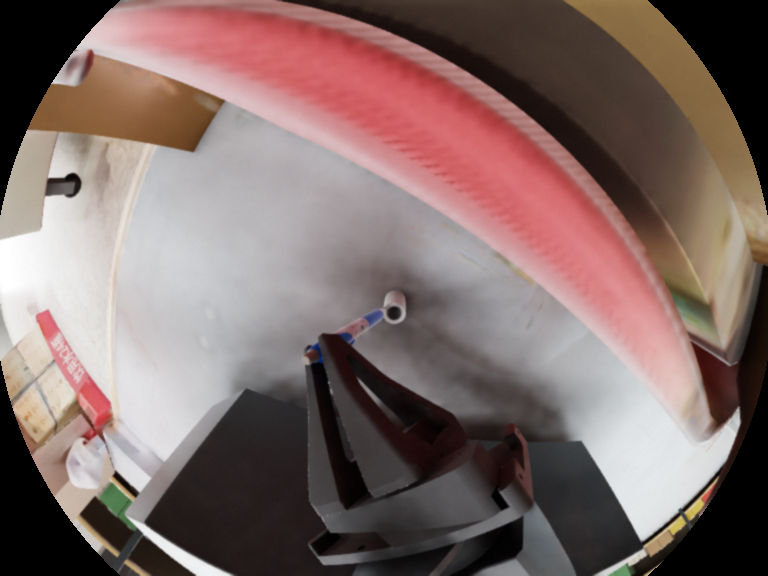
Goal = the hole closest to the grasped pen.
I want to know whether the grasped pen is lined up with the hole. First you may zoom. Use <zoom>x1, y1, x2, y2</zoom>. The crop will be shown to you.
<zoom>320, 260, 420, 360</zoom>
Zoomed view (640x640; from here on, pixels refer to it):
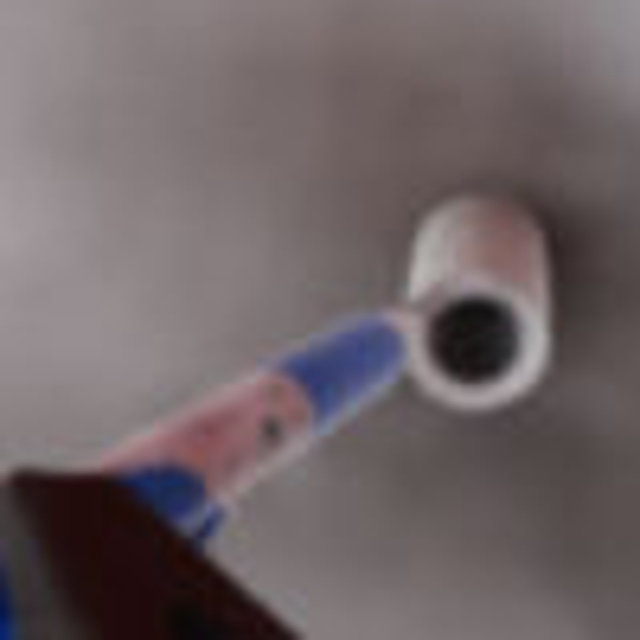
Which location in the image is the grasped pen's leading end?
(410, 326)
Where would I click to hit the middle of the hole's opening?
(474, 341)
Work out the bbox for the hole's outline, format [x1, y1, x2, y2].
[430, 299, 518, 381]
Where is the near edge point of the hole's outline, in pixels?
(480, 299)
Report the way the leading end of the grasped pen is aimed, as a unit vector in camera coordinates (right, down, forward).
[0.25, -0.08, 0.97]
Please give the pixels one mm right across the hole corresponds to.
6.9
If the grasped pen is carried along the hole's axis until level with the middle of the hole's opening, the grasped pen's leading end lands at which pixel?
(411, 319)
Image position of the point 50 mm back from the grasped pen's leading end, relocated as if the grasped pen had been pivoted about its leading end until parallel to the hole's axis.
(383, 474)
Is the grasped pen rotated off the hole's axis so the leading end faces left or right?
Right
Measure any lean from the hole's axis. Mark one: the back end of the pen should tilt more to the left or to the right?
right
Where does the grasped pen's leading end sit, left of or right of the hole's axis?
Left
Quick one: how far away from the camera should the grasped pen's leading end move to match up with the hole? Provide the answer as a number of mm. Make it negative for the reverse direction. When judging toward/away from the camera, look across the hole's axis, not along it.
+2.2
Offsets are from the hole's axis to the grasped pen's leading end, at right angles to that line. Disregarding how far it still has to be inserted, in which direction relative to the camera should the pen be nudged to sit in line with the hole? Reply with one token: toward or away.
away
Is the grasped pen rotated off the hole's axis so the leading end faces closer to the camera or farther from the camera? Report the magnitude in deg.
Farther, 9°
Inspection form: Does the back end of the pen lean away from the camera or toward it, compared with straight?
The back end leans 9° toward the camera.
